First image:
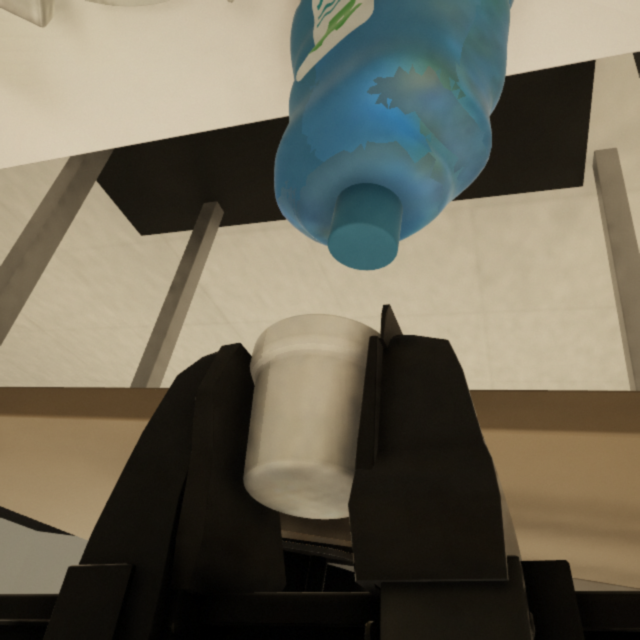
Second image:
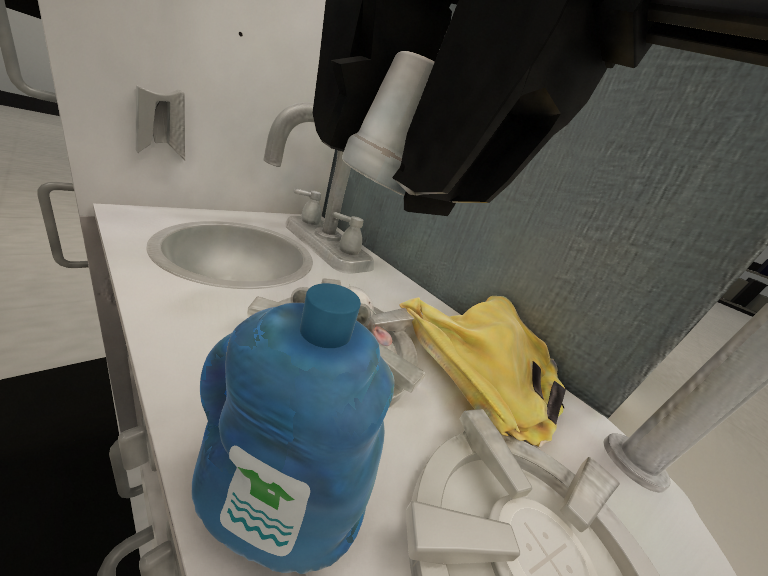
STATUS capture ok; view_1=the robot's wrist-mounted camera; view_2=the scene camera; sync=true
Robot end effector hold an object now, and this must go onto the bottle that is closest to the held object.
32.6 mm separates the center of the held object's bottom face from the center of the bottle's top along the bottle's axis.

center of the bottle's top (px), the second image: x=334, y=296
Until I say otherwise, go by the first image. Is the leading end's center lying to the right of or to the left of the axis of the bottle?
left
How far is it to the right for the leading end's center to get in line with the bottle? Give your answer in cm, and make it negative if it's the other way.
0.3
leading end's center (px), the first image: x=325, y=360
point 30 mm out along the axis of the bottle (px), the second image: x=361, y=189
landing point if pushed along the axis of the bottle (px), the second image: x=355, y=291
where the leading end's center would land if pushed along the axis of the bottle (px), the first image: x=350, y=223
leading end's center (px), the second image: x=387, y=181
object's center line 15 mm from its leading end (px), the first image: x=315, y=438
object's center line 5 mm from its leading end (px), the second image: x=396, y=162
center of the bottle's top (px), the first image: x=362, y=249
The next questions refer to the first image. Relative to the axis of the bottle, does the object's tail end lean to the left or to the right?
right
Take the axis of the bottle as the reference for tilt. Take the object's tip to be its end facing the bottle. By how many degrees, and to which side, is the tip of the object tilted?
2.3° to the left
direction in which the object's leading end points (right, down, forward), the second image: [-0.43, 0.81, 0.41]
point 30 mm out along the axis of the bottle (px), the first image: x=342, y=370
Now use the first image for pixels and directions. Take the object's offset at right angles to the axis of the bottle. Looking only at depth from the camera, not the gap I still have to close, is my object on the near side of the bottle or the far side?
It's on the near side.
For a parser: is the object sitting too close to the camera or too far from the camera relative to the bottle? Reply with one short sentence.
It is too close to the camera.
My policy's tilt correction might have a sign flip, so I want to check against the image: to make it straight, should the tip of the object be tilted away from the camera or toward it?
The tip should be tilted toward the camera.
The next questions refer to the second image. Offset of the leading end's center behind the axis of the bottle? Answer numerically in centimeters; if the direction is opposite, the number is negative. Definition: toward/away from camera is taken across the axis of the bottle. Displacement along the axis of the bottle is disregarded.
0.6
